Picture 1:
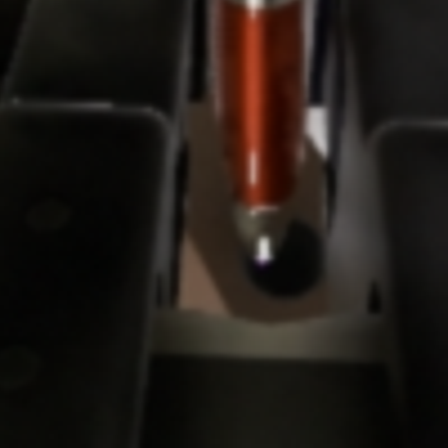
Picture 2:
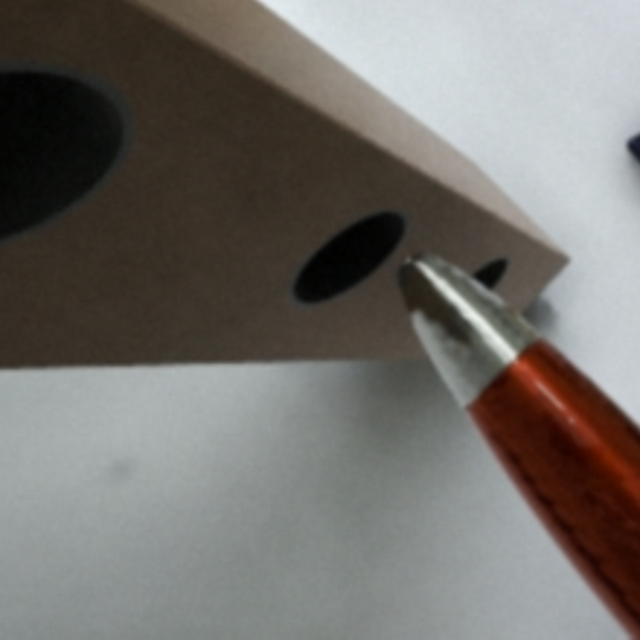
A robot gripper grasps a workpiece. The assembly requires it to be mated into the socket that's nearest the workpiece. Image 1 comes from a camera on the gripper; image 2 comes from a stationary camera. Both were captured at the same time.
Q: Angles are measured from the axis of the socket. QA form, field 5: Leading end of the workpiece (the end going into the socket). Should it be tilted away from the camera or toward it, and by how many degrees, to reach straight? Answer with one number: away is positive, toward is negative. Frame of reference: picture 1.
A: 7°
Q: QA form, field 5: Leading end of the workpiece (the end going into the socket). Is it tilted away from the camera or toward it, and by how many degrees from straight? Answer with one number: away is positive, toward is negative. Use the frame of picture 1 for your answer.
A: -7°
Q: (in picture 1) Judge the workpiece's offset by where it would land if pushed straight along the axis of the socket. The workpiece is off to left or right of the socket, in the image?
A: Left
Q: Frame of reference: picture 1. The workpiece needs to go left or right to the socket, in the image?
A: Right
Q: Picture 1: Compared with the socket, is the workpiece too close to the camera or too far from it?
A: Too close
